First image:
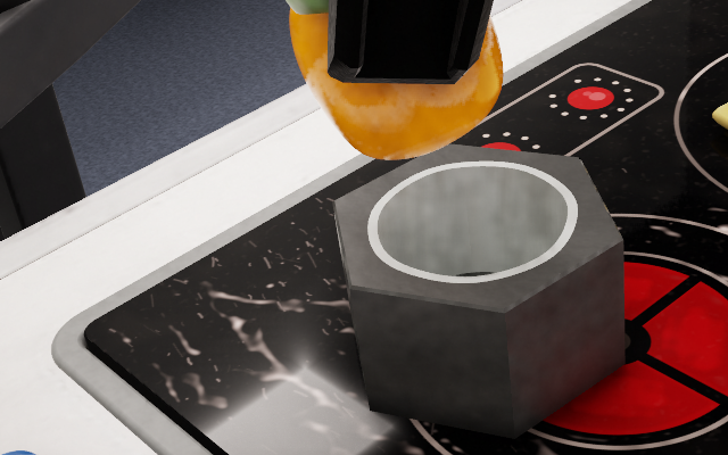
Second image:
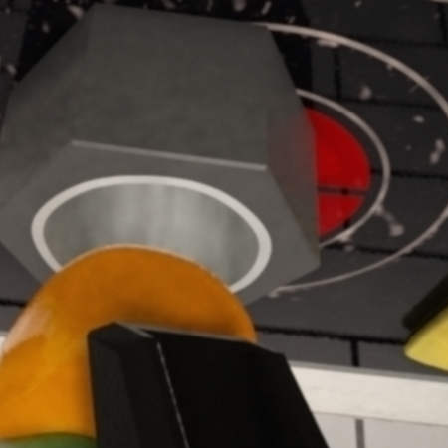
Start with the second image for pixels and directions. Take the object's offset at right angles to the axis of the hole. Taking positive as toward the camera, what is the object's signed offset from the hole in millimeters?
+11.2 mm
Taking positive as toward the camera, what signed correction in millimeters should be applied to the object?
-11.2 mm
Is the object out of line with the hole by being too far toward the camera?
Yes
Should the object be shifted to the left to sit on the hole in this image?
Yes
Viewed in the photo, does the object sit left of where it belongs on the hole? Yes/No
No
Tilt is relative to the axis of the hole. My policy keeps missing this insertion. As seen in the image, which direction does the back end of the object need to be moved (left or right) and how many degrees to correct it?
Right, 11 degrees
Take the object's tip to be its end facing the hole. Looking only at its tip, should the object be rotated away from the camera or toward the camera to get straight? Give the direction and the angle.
Toward the camera, 11°
